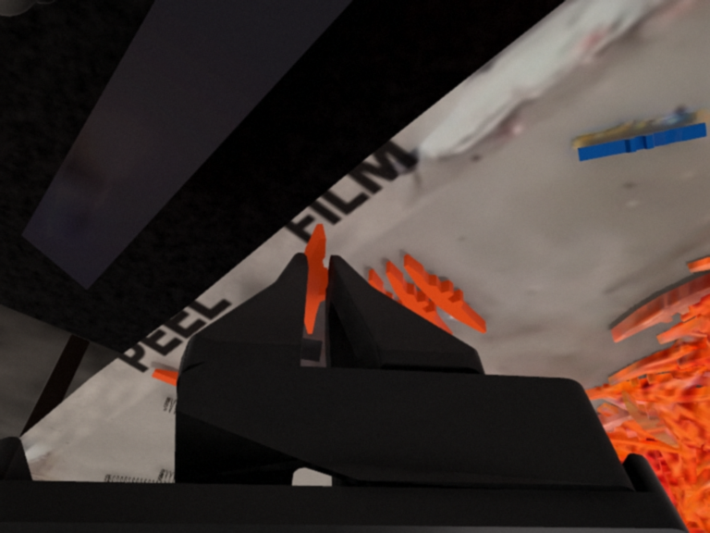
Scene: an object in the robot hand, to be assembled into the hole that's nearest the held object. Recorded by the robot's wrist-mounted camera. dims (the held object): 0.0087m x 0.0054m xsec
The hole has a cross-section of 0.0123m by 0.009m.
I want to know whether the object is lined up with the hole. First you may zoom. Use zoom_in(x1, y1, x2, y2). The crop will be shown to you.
zoom_in(240, 250, 390, 400)
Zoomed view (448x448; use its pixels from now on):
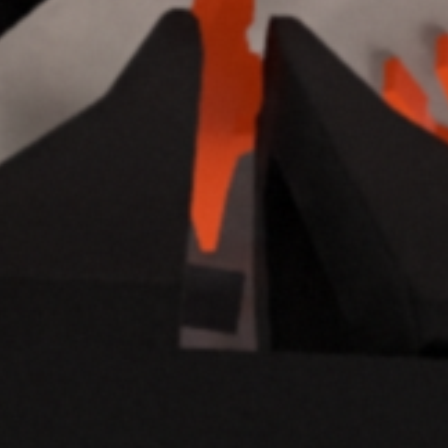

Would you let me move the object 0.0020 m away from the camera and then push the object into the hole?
No. Swing the object's rear end 4° away from the camera, pivoting on its leading end. Twist it 17° clockwise, as seen from its rear end. Then make that move, and push it straight in.

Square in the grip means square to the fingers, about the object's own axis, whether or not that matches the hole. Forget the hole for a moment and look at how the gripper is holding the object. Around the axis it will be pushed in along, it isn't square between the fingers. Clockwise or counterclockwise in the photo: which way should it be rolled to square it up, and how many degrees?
clockwise, 10 degrees

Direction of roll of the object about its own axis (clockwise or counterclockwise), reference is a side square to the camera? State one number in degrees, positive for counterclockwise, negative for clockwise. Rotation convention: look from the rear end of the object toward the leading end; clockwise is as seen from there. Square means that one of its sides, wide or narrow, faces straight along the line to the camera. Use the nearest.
16

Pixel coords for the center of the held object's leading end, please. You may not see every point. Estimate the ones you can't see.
(203,230)

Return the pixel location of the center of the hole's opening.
(190,295)

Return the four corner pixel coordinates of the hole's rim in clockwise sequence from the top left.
(144,256), (246,272), (236,335), (132,318)

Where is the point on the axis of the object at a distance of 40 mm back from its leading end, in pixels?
(240,0)

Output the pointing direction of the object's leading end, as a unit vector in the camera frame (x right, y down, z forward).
[-0.15, 0.62, 0.77]

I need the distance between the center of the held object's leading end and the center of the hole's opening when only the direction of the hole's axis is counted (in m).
0.0157 m

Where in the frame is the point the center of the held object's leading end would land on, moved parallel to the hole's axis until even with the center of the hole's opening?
(190,309)

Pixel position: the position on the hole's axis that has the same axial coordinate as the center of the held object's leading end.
(203,215)
